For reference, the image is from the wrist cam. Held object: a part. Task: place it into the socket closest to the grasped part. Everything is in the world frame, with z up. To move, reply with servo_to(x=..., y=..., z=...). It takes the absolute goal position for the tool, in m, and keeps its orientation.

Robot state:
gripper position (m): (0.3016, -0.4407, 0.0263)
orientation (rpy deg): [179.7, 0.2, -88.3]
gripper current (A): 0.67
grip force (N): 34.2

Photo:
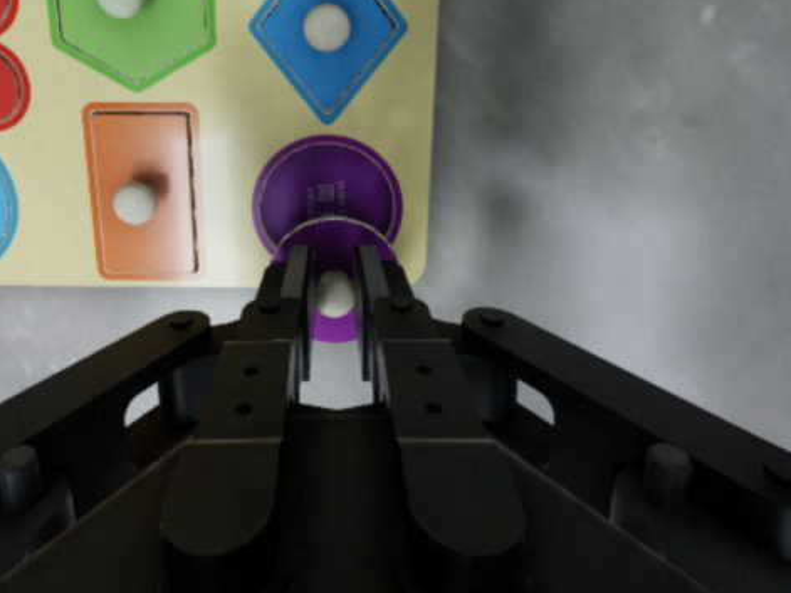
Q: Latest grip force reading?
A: 34.2 N
